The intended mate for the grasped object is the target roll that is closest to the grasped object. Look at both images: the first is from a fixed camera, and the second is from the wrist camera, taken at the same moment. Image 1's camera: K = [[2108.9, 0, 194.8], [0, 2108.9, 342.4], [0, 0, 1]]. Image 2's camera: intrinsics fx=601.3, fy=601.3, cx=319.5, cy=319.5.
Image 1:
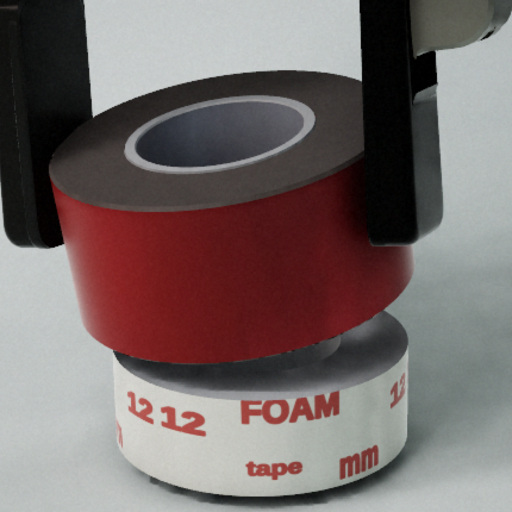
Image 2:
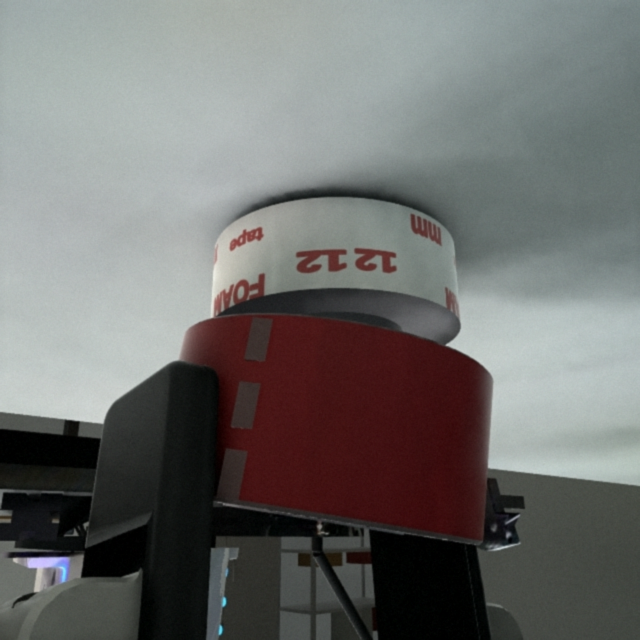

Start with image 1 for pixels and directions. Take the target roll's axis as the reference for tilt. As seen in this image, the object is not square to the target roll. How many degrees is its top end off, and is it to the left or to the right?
8 degrees, to the left
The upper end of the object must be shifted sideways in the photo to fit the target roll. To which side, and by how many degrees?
Right, 8°
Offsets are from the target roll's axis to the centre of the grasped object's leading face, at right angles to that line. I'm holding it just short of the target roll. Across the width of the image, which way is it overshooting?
To the left.
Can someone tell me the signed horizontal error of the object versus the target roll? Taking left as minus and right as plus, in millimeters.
-2 mm
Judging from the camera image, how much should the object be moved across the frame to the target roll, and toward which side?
2 mm toward the right
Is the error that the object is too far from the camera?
Yes
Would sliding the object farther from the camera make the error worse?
Yes
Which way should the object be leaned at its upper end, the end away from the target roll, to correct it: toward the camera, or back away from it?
Back away from it
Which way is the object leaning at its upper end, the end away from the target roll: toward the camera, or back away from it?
Toward the camera
